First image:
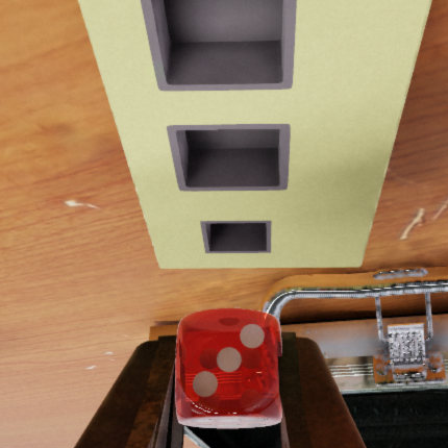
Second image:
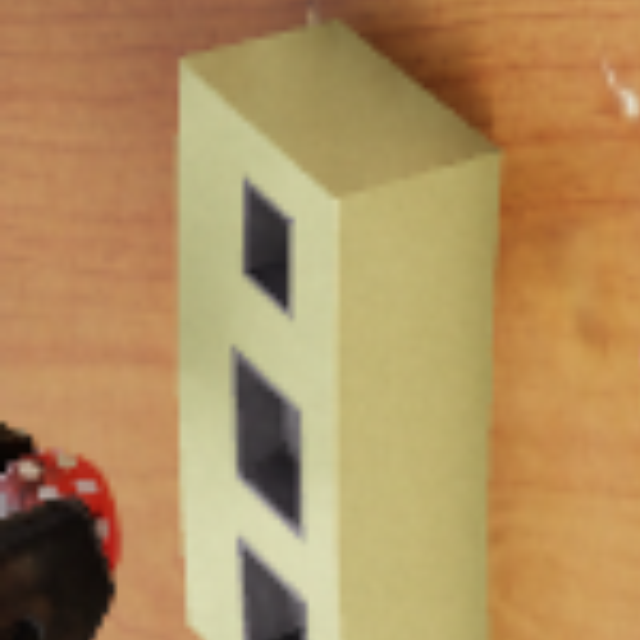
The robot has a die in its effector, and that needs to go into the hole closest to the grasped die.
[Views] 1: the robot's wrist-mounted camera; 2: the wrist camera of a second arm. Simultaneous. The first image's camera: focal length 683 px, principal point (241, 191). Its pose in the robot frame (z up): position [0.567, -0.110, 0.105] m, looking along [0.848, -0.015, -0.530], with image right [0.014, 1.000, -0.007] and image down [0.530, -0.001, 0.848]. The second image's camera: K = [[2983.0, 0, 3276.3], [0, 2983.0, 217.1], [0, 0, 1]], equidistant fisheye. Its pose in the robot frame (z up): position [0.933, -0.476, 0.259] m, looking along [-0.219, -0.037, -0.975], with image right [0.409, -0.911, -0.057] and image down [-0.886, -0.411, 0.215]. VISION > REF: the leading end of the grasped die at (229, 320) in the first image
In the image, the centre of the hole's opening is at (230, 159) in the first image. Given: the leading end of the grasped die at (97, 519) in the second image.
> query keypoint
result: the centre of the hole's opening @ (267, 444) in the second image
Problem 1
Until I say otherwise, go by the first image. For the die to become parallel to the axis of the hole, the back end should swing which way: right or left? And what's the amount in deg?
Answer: Left, 1°
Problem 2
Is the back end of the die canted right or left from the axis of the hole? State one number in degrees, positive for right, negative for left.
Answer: 1
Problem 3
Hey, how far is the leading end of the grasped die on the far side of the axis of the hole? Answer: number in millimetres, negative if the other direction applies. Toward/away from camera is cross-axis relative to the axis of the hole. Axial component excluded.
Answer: -2
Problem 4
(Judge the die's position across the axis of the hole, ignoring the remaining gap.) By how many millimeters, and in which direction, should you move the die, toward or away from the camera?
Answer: 2 mm away from the camera
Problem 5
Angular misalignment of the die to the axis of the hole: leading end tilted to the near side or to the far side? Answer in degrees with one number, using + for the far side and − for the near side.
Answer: -7
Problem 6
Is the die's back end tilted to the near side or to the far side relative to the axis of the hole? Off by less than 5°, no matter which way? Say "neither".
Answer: Far side
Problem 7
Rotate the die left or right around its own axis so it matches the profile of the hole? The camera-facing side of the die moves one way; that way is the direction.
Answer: Left
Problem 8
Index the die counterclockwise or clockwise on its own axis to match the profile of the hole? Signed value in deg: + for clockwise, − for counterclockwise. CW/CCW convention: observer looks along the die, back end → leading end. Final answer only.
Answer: -2
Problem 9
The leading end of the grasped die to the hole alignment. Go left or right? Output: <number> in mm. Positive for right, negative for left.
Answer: 0
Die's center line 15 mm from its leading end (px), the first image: (229, 417)
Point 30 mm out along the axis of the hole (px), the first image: (228, 308)
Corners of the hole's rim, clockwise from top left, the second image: (236, 357), (297, 414), (300, 531), (239, 473)
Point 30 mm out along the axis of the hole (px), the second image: (112, 503)
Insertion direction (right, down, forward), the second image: [0.06, -0.21, 0.98]
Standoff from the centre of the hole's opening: 33 mm
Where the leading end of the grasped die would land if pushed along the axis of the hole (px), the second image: (266, 454)
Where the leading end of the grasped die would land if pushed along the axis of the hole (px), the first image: (232, 154)
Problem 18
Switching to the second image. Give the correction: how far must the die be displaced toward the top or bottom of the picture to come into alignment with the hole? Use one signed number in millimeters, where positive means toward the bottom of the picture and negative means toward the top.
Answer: -1 mm
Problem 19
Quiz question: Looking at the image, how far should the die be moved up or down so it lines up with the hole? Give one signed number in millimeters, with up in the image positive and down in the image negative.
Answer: +1 mm
